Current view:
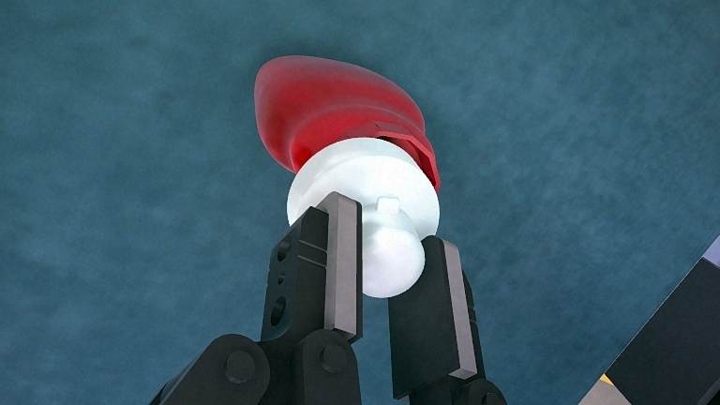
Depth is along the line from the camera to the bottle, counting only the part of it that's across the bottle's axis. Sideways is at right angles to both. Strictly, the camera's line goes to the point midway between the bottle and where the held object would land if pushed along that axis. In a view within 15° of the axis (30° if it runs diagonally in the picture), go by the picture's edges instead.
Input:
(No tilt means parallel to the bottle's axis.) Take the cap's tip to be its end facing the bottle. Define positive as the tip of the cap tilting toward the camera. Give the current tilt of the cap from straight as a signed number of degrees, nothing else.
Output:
7
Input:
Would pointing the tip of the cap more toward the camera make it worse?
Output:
Yes
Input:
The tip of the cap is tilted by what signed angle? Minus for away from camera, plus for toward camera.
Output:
+7°
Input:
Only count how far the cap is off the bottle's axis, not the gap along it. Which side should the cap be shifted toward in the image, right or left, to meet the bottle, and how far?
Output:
Right, 8.9 mm
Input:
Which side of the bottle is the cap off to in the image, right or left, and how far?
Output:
Left, 8.9 mm
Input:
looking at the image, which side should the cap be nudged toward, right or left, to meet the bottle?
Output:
right
